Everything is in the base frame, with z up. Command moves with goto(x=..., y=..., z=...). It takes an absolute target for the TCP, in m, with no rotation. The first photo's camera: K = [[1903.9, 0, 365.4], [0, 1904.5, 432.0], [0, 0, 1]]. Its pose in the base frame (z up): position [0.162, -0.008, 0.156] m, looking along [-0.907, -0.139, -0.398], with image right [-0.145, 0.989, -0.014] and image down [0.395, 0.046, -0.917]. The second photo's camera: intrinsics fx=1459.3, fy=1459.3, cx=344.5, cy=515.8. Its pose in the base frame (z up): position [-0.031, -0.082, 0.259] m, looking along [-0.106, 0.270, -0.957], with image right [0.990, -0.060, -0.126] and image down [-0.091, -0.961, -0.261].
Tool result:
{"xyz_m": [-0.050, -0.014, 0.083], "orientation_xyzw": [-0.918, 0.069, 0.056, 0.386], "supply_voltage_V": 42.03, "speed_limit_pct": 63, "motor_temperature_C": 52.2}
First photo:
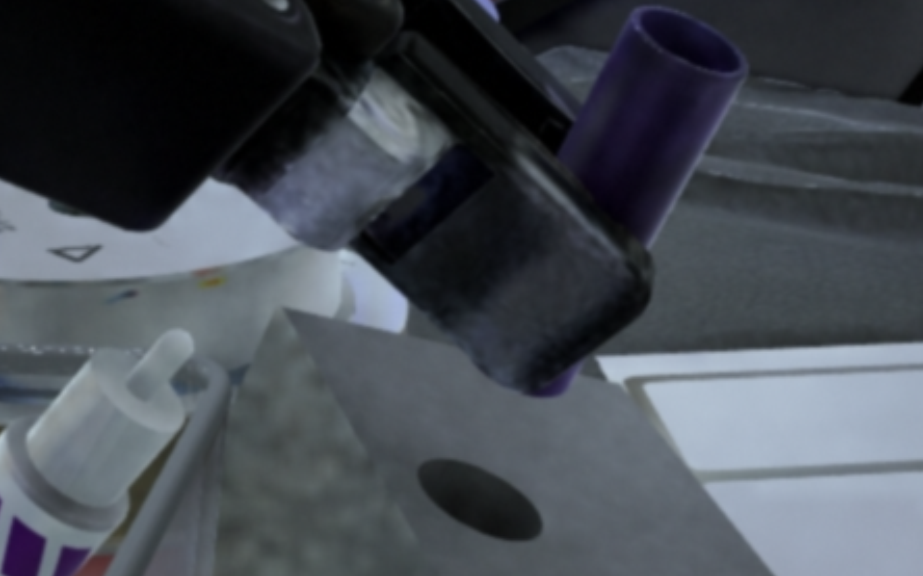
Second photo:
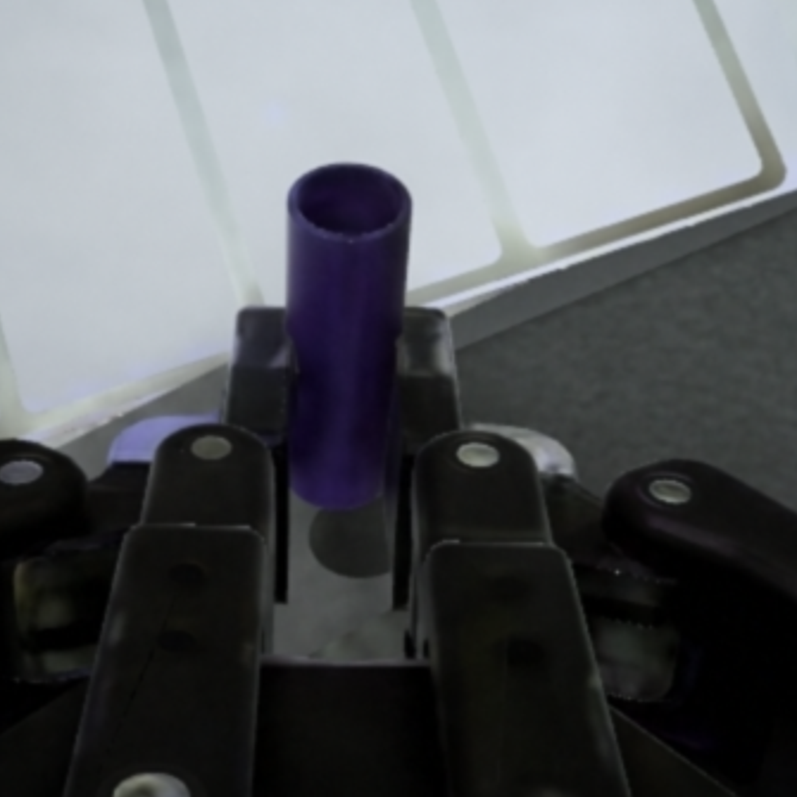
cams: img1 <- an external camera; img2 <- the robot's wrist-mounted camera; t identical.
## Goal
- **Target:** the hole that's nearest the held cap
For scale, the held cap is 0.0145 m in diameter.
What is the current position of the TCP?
[-0.050, -0.014, 0.083]

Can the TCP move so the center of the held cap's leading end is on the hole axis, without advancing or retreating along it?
goto(x=-0.048, y=-0.010, z=0.081)
